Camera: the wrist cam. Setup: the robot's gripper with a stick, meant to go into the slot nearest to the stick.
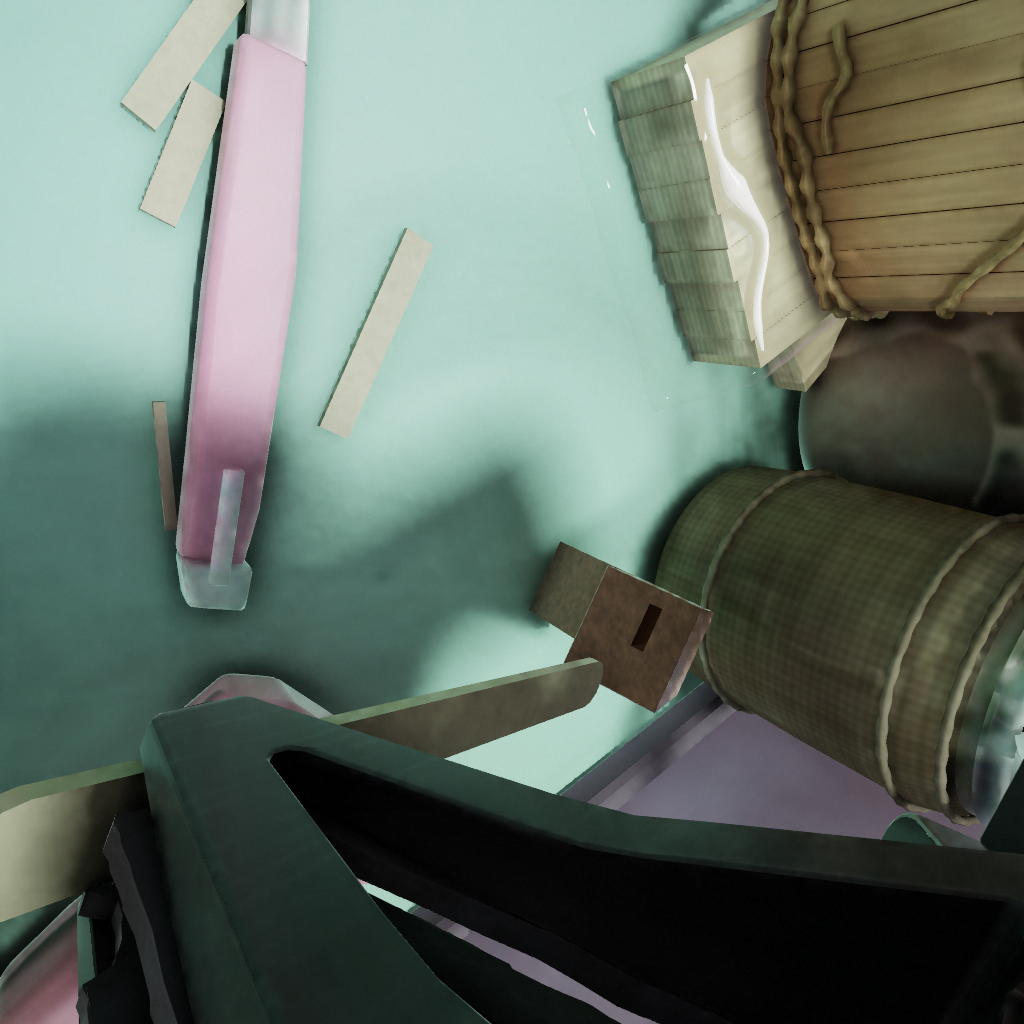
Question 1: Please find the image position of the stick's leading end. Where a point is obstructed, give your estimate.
(596, 679)

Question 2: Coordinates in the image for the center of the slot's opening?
(646, 627)

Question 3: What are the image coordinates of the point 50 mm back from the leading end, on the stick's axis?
(458, 720)

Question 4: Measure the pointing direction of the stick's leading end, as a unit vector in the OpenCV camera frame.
[0.50, 0.09, 0.86]

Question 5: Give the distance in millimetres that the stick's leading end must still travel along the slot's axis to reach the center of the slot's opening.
Unclear from nearly end-on: about 6 to 24 mm. A look from the side would help.

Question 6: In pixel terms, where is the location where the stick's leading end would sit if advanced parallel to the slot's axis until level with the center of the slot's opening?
(616, 673)

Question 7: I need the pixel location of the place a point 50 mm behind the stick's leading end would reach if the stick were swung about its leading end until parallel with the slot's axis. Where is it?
(519, 703)

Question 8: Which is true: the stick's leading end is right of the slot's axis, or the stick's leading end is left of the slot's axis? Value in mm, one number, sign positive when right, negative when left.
-7

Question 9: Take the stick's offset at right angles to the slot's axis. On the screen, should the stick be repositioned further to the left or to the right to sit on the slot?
It should be repositioned further to the right.

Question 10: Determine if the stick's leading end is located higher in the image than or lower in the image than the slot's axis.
lower

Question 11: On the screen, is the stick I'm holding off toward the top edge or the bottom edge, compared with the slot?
bottom

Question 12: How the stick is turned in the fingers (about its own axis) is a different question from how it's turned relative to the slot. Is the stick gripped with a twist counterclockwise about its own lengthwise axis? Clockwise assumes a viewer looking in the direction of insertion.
yes

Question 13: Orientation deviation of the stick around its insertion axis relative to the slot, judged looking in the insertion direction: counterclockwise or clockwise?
counterclockwise

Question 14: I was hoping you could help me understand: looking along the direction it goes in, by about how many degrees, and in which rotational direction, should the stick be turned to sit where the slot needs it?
5° clockwise

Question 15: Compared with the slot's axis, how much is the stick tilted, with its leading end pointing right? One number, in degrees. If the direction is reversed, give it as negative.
+11

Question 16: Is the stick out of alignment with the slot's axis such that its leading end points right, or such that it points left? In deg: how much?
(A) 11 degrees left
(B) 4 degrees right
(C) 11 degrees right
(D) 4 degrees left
C

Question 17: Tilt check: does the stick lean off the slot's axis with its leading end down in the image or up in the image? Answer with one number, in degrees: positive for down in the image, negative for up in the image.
-3
